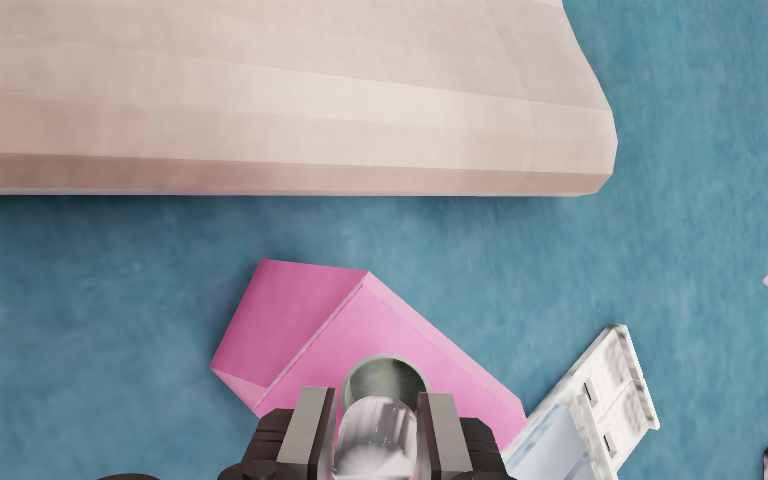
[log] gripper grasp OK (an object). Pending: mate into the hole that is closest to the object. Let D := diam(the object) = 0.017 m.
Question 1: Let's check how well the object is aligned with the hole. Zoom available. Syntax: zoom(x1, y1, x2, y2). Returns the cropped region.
zoom(300, 310, 470, 480)
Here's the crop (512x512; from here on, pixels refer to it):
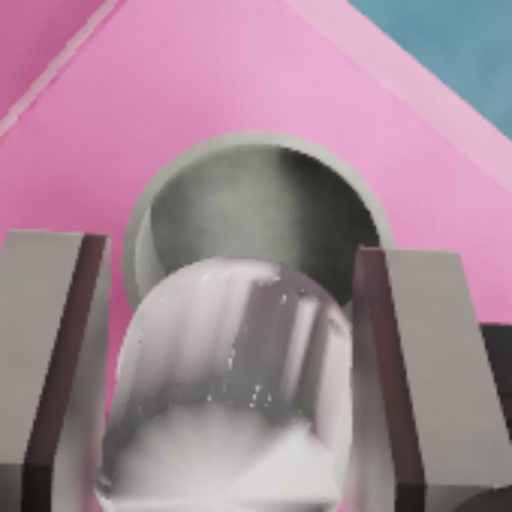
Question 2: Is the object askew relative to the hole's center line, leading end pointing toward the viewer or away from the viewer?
toward
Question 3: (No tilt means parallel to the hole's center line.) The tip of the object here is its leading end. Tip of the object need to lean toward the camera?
No
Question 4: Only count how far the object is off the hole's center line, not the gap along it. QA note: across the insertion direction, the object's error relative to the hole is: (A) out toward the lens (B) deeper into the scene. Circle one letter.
B
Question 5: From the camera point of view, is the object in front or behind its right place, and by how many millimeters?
Behind, 1.6 mm
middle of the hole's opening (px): (258, 264)
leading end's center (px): (242, 369)
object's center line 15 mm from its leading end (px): (220, 475)
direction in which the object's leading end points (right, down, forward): [0.09, -0.20, 0.98]
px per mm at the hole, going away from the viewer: 12.4
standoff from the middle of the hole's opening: 17.3 mm
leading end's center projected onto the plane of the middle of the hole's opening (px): (257, 284)
